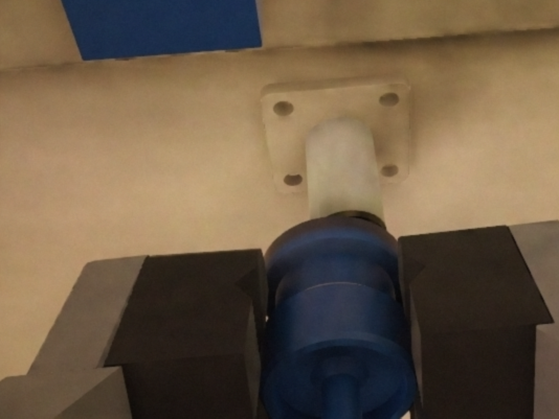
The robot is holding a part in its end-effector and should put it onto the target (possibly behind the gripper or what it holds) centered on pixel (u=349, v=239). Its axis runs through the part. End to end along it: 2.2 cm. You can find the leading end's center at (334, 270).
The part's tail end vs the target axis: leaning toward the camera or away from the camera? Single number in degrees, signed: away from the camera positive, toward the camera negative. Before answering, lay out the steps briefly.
Leading end at (334, 270)
10 mm back along its center line: (338, 348)
If it were straight, that would be at (341, 362)
The difference has a component of 12.5 px toward the camera
At about 5.76 px/mm, that's 12.5 / 5.76 = 2.2 mm
Its tail end leans asin(2.2 / 10) = 13° that way, so its leading end points away from the camera
So: -13
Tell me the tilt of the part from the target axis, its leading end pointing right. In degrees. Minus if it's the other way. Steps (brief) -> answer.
Leading end at (334, 270)
10 mm back along its center line: (338, 348)
If it were straight, that would be at (341, 362)
The difference has a component of 1.9 px left
At about 11.32 px/mm, that's 1.9 / 11.32 = 0.2 mm
Its tail end leans asin(0.2 / 10) = 1° that way, so its leading end points right
So: 1
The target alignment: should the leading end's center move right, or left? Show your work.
Leading end at (334, 270), target at (349, 239)
Gap along the axis ≈ 6.7 mm
Pushed straight on, it lands at (329, 217)
Its miss has a component of 17.4 px left
Scale that way ≈ 9.38 px/mm
Offset = 17.4 / 9.38 = 1.9 mm
So: right
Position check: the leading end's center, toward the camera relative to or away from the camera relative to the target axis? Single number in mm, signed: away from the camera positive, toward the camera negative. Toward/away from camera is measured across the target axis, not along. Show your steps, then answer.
Leading end at (334, 270), target at (349, 239)
Gap along the axis ≈ 6.7 mm
Pushed straight on, it lands at (329, 217)
Its miss has a component of 23.2 px toward the camera
Scale that way ≈ 5.83 px/mm
Offset = 23.2 / 5.83 = 4.0 mm
So: -4.0
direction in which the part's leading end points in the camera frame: [-0.10, -0.51, 0.85]
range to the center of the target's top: 8.5 cm
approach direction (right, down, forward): [-0.12, -0.69, 0.72]
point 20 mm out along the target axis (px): (367, 415)
